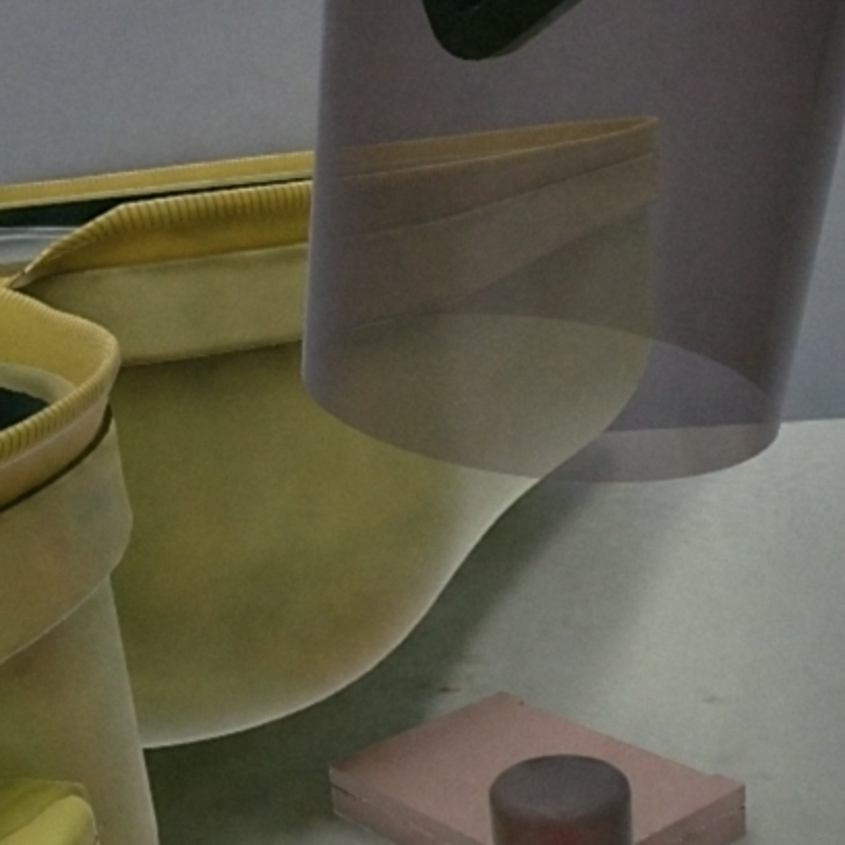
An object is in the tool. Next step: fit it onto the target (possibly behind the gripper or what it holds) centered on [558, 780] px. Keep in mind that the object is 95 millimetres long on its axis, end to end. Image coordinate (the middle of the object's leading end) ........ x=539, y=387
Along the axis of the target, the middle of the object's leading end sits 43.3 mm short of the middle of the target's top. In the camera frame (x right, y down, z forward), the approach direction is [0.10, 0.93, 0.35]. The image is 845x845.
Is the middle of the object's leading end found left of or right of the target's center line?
Right
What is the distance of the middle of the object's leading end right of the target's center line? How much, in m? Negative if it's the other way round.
0.001
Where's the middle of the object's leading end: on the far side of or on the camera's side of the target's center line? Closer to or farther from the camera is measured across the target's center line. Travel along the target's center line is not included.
Far side
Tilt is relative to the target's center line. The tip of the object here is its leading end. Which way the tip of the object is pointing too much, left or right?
It points too much to the left.
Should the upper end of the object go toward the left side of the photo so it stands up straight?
Yes
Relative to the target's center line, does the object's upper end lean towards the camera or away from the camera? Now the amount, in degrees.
7 degrees towards
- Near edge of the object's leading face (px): x=539, y=478
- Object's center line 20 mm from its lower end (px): x=564, y=195
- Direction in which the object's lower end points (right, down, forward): [-0.07, 0.88, 0.47]
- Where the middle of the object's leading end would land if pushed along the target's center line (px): x=563, y=758
